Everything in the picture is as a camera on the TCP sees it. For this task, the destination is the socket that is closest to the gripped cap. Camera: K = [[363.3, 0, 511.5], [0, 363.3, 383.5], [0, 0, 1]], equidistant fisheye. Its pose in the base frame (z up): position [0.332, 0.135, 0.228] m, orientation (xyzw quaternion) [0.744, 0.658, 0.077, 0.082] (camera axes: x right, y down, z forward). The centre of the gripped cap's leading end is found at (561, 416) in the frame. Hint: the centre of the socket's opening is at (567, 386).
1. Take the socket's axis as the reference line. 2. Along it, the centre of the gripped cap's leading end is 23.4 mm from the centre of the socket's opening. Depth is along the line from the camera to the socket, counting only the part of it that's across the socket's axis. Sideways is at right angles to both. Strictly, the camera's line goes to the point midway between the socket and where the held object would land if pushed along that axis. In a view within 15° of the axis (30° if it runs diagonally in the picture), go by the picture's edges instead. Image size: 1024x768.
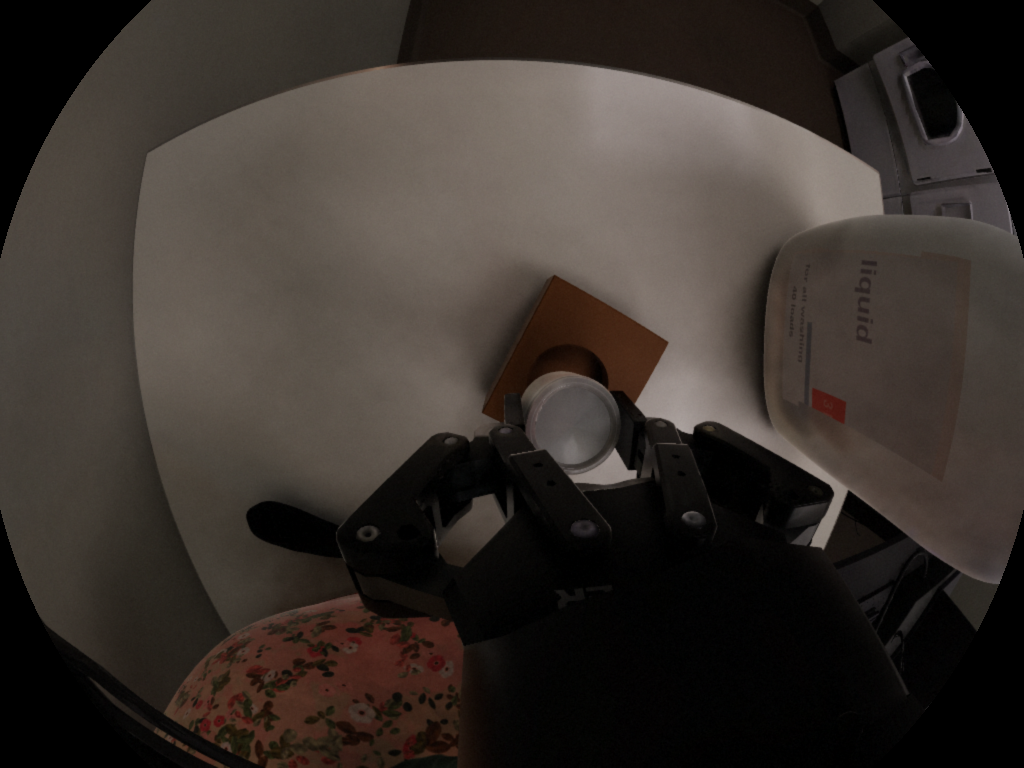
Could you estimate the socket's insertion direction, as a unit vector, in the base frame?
[0.00, 0.00, -1.00]
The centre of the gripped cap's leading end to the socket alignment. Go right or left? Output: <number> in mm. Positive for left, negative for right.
-10.1
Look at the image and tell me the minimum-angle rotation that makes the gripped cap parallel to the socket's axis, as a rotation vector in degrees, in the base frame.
[1, 7, 0]
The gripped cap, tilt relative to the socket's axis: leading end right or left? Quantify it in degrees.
left, 4°
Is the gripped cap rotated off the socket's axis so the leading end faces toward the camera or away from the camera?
away
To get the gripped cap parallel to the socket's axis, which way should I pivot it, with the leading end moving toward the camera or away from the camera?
toward
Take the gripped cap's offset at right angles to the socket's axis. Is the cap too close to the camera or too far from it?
Too far
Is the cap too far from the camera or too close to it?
Too far from the camera, by 5.4 mm.
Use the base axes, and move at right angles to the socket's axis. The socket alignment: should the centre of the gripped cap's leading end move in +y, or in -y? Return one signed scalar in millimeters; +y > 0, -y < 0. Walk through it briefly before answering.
Move right ≈ 10.1 mm, along [-0.38, 0.92, 0.00]
Move away from the camera ≈ -5.4 mm, along [0.92, 0.38, 0.00]
y: 10.1 × 0.92 + -5.4 × 0.38 = 7.2 mm
=> 7.2
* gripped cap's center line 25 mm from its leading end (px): (570, 428)
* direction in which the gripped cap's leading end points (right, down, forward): [-0.02, -0.11, 0.99]
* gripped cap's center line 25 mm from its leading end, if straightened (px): (569, 435)
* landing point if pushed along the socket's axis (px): (556, 403)
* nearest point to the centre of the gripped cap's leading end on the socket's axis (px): (575, 397)
